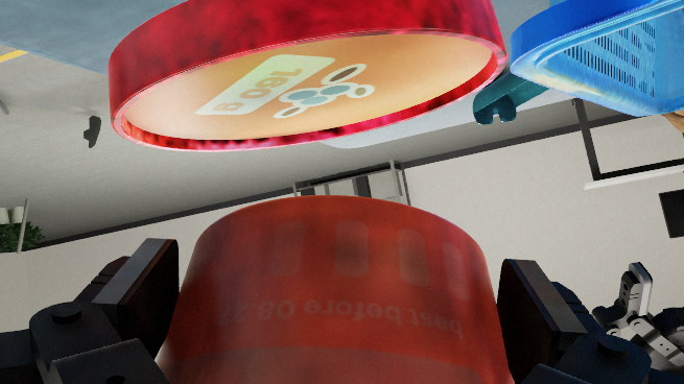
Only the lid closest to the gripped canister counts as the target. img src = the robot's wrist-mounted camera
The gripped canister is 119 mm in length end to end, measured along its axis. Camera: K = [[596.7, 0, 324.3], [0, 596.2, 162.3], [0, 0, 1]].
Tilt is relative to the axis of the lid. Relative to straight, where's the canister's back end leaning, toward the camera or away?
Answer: It's leaning toward the camera.
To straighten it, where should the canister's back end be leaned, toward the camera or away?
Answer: It should be leaned away from the camera.
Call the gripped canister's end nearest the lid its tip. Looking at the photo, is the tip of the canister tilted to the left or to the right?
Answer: To the right.
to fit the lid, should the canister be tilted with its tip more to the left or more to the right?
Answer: left
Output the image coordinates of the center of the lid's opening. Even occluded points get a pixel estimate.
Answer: (312, 107)
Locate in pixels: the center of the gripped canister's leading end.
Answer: (338, 267)
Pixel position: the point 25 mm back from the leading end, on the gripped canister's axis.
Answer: (334, 353)
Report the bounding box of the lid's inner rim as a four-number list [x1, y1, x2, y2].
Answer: [122, 35, 493, 150]
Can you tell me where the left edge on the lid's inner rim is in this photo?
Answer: (132, 137)
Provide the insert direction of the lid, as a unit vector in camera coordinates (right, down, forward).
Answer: [-0.17, -0.97, 0.15]
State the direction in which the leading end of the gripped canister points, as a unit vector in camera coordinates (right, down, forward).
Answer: [0.05, -0.82, 0.57]
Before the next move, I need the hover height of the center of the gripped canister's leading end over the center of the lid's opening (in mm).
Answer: 48.4 mm
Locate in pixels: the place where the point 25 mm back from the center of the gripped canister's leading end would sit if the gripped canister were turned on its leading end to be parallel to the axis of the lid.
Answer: (353, 354)
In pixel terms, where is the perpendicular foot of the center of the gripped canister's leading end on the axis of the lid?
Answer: (340, 267)
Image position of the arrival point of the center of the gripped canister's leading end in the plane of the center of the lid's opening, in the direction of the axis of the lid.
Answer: (311, 107)
